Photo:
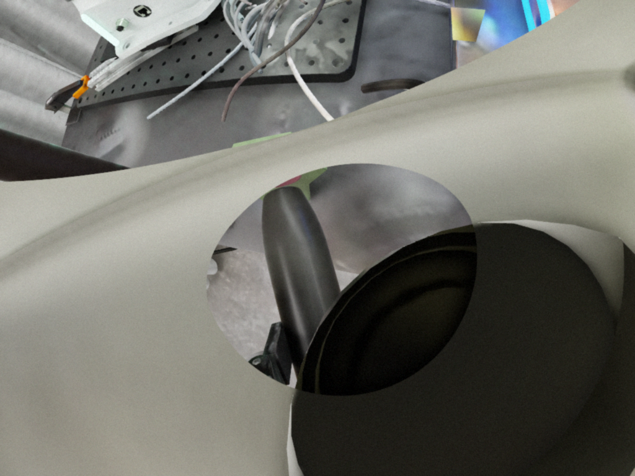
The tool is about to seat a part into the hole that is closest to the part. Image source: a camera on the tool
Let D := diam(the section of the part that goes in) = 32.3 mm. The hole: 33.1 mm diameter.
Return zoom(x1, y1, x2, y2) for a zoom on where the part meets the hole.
zoom(120, 130, 380, 390)
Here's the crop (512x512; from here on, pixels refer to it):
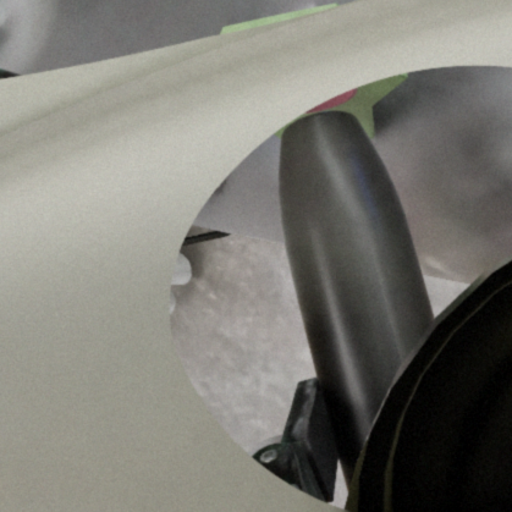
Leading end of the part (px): (318, 124)
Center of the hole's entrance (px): (304, 97)
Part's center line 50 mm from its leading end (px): (356, 274)
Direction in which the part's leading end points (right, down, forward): [-0.26, -0.95, 0.19]
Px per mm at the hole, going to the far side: 1.0
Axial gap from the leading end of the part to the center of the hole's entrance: 10.5 mm
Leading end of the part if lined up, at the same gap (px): (309, 127)
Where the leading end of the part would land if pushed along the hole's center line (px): (314, 94)

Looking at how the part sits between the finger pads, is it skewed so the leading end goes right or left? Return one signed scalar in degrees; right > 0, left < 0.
0.5

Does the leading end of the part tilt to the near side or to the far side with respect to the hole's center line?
Far side

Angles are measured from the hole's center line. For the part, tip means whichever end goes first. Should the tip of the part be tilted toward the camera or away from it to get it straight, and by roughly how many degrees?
Toward the camera, 3.9°

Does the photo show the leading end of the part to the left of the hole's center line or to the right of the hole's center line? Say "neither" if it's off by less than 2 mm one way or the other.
Right

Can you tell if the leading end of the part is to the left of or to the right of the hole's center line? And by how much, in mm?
Right, 3.1 mm

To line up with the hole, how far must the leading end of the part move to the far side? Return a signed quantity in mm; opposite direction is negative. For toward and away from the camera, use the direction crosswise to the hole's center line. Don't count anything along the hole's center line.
1.8

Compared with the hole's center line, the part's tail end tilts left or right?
Right

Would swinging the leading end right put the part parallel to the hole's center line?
Yes
